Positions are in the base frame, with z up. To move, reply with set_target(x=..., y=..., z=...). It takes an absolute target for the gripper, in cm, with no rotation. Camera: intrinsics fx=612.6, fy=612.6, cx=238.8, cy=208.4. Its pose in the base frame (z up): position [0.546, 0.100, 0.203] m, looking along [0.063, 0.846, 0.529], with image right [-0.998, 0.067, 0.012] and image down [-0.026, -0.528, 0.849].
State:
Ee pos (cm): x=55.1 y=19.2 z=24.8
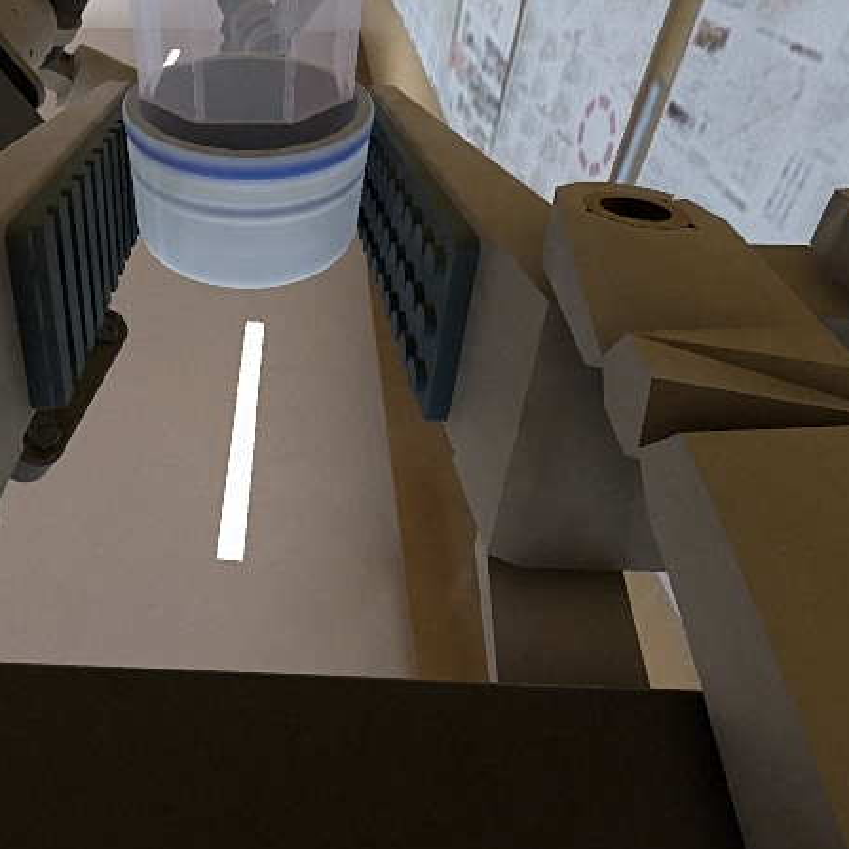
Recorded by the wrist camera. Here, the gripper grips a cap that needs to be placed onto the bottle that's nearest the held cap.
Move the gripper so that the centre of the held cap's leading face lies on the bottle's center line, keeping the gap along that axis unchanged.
set_target(x=55.1, y=19.0, z=24.8)
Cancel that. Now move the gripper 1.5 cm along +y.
set_target(x=55.1, y=20.7, z=24.8)
